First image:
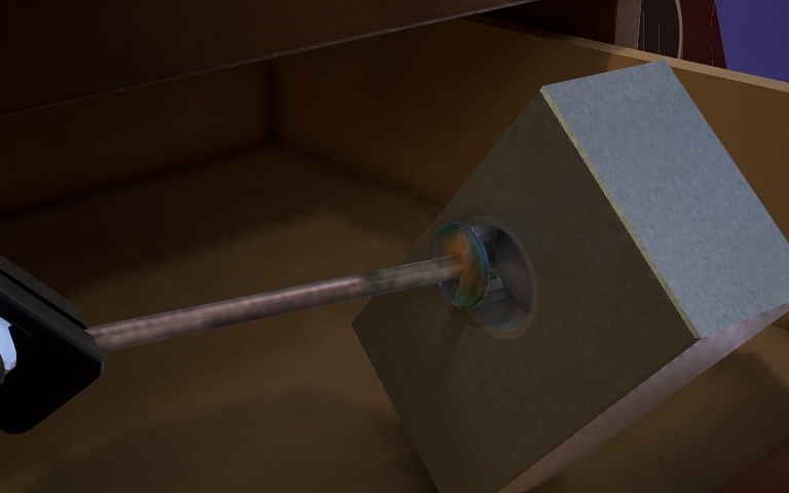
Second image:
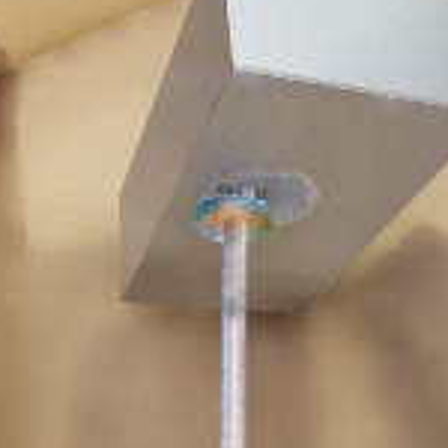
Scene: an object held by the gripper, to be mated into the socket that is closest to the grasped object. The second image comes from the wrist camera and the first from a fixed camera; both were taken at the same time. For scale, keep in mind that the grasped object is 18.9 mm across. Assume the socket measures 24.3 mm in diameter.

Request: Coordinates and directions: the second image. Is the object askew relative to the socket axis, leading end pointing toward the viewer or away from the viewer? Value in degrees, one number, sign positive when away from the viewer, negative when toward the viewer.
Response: 1.9

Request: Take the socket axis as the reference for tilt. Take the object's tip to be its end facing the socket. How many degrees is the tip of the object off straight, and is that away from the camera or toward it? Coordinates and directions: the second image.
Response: 1.9°, away from the camera

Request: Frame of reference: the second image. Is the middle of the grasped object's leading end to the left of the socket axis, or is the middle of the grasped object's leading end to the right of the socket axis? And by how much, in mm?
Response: 6 mm left

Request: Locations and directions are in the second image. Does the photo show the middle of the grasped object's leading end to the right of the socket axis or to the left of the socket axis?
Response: Left

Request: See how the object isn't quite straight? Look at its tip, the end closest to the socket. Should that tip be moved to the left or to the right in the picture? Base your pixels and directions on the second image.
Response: Left
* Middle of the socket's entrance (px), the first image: [493, 278]
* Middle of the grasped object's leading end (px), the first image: [464, 264]
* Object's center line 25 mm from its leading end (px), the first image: [366, 284]
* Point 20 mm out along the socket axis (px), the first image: [420, 301]
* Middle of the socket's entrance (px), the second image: [259, 201]
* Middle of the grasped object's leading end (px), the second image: [234, 216]
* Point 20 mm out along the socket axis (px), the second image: [268, 278]
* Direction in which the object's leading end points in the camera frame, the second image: [-0.01, -0.88, 0.47]
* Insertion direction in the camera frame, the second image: [-0.10, -0.89, 0.44]
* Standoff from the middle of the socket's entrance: 3 mm
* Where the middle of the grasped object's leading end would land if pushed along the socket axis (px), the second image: [233, 203]
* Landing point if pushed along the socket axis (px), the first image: [476, 261]

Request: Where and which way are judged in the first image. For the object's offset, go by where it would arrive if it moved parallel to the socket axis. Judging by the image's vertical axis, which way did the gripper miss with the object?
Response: Up

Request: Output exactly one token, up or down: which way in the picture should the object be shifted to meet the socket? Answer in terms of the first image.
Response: down
